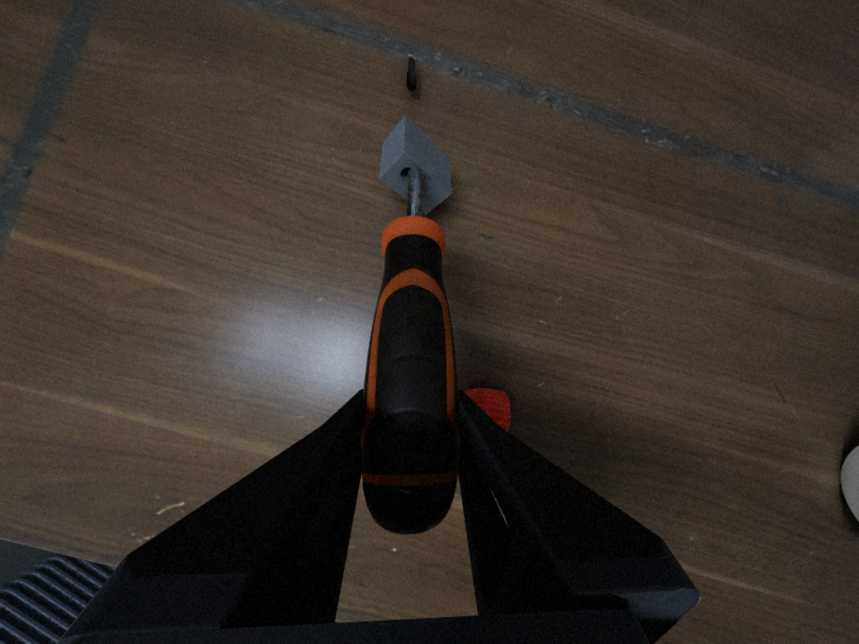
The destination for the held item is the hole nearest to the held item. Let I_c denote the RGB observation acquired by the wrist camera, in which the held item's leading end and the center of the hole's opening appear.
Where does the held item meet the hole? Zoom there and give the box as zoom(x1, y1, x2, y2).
zoom(360, 120, 460, 220)
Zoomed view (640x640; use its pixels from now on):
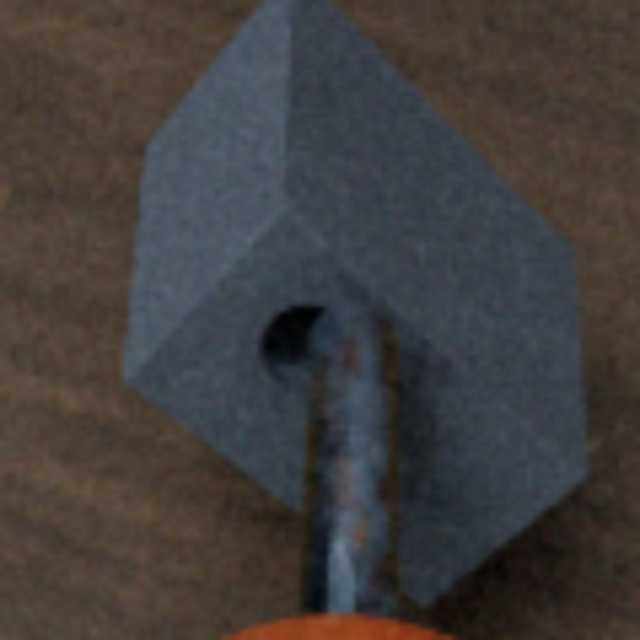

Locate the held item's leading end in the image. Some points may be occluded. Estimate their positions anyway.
(353, 343)

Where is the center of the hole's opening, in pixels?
(311, 353)

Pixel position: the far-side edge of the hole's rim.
(310, 398)

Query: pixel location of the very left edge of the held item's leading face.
(308, 340)

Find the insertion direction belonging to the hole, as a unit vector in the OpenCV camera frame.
[-0.01, -0.91, 0.41]

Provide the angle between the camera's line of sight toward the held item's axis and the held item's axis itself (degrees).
36 degrees

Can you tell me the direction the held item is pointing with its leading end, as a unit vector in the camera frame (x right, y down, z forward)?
[-0.01, -0.91, 0.41]

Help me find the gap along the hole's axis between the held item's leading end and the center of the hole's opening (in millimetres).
4.2 mm

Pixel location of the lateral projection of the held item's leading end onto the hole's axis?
(310, 383)

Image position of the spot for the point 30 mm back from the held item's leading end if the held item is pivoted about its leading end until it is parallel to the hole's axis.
(349, 585)

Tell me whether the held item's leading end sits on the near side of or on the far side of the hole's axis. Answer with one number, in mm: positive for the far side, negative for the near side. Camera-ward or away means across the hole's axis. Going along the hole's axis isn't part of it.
-4.4

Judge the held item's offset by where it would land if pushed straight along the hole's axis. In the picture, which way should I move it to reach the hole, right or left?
left

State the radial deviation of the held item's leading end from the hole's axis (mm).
5.9 mm
